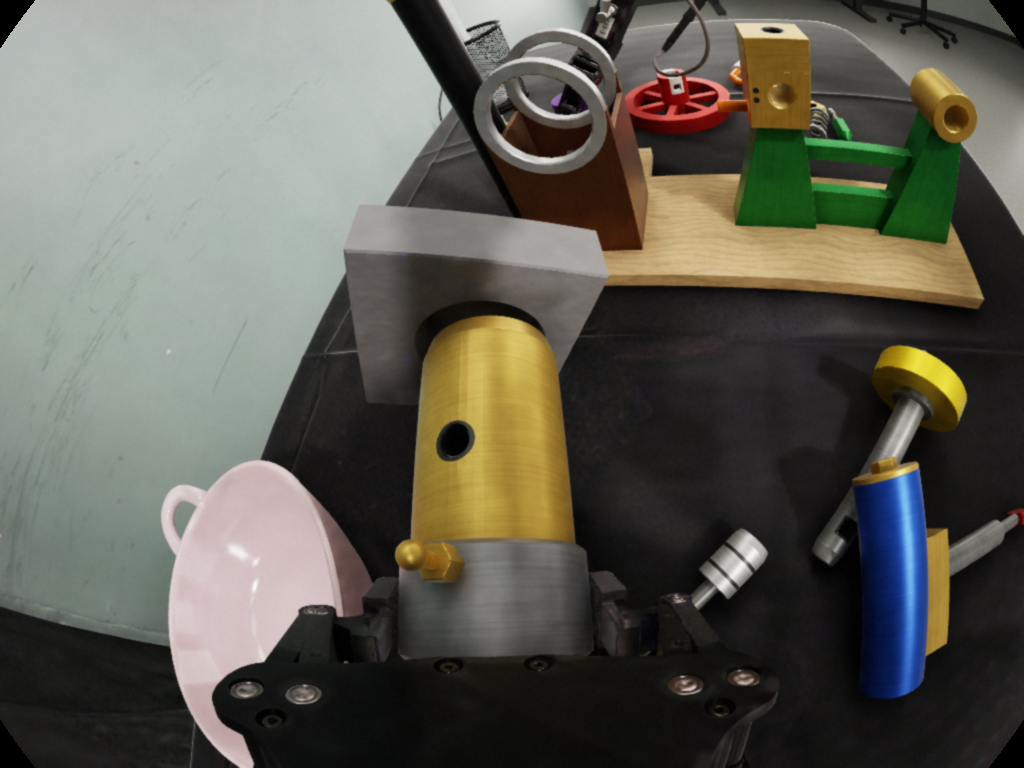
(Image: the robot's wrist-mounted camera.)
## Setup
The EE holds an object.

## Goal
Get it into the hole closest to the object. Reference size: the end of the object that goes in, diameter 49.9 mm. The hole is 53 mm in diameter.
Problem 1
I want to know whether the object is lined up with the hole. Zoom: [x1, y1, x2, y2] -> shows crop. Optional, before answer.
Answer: [200, 180, 730, 710]
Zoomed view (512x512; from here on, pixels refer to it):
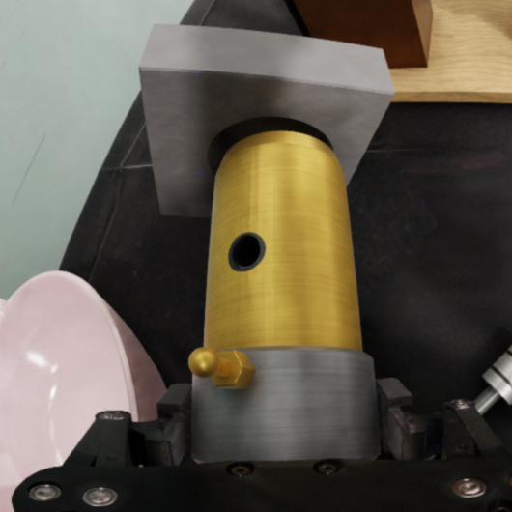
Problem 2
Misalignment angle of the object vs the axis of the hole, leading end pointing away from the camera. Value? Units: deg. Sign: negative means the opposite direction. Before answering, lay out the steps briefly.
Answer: If it were straight, the object would be seen about 54° from end-on
It's seen about 53° from end-on
Its tail end leans 54 - 53 = 1° toward the camera, so its leading end points away from the camera
=> +1
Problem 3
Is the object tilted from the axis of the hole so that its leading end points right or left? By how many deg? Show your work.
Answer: Leading end at [279, 169]
50 mm back along its center line: [281, 290]
If it were straight, that would be at [283, 291]
The difference has a component of 1.9 px left
At about 2.98 px/mm, that's 1.9 / 2.98 = 0.6 mm
Its tail end leans asin(0.6 / 50) = 1° that way, so its leading end points right
=> Right, 1°
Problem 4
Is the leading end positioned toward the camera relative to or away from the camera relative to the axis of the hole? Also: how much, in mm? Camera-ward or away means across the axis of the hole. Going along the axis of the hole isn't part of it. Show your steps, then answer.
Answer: Leading end at [279, 169], hole at [270, 159]
Gap along the axis ≈ 8.6 mm
Pushed straight in, it lands at [279, 152]
Its miss has a component of 7.5 px toward the camera
Scale that way ≈ 1.47 px/mm
Offset = 7.5 / 1.47 = 5.1 mm
=> Toward, 5.1 mm
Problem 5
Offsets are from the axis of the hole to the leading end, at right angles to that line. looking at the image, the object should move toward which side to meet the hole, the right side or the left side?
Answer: the left side
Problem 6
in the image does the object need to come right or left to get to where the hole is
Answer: left
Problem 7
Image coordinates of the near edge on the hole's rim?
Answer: [269, 116]
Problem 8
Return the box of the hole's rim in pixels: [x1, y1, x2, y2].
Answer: [207, 116, 334, 193]
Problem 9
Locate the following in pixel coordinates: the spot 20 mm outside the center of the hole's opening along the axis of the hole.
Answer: [271, 201]
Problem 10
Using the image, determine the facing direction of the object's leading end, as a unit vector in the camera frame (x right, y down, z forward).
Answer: [-0.04, -0.84, 0.54]
